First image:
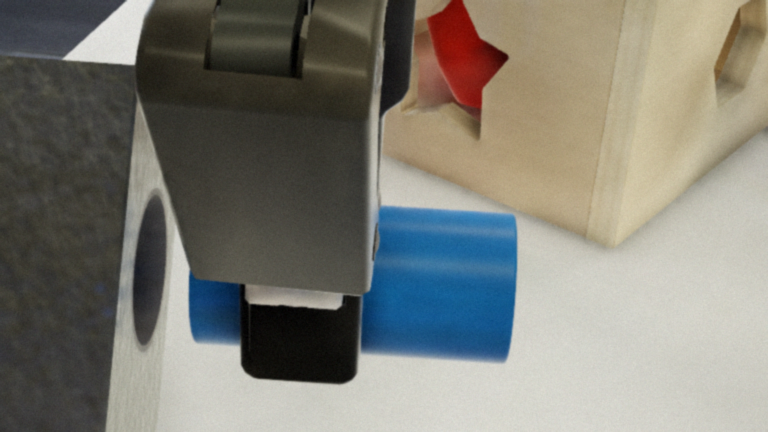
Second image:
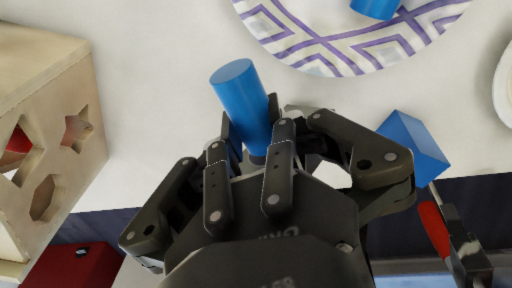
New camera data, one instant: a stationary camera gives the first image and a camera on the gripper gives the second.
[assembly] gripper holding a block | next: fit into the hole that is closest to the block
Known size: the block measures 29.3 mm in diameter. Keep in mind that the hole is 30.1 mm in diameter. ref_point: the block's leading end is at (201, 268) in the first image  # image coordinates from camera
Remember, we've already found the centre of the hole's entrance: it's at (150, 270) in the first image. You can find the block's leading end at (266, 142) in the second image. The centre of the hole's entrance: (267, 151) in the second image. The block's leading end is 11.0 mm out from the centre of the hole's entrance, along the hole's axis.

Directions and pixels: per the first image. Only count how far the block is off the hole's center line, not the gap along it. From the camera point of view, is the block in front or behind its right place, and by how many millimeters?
In front, 4.9 mm
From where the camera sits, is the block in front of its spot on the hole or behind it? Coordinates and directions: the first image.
in front
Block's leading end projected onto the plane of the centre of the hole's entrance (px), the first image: (145, 264)
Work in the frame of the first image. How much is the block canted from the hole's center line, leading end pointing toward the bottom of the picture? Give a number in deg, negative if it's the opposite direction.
1
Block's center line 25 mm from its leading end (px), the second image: (252, 115)
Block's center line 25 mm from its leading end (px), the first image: (329, 277)
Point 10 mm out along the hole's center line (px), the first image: (200, 273)
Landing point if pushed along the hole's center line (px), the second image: (271, 153)
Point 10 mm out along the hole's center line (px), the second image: (262, 141)
